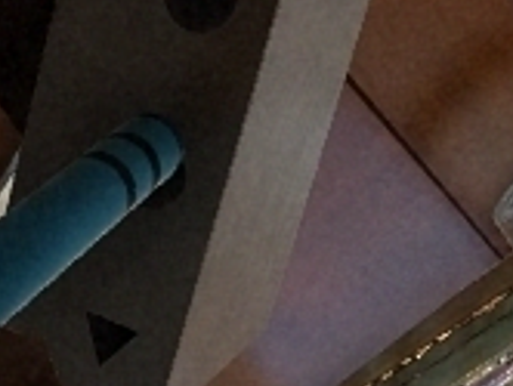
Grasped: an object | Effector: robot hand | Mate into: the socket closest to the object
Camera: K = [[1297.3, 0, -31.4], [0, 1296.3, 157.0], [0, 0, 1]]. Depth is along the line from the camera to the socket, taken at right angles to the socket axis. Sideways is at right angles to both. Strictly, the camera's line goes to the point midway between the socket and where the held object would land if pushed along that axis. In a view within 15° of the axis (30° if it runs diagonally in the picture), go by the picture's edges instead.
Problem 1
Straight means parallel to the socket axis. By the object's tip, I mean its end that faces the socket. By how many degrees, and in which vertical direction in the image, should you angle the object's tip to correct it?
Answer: 8.3° down
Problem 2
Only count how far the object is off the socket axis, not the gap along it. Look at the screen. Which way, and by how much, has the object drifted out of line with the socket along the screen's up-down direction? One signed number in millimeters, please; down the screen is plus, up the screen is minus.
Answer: -3.1 mm
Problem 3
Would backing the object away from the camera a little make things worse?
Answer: No
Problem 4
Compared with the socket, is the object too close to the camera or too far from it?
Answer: Too close
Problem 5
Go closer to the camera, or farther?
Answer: Farther.
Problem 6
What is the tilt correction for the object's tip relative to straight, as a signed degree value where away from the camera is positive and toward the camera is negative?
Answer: +7.2°
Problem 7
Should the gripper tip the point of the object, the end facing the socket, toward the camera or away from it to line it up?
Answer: Away from it
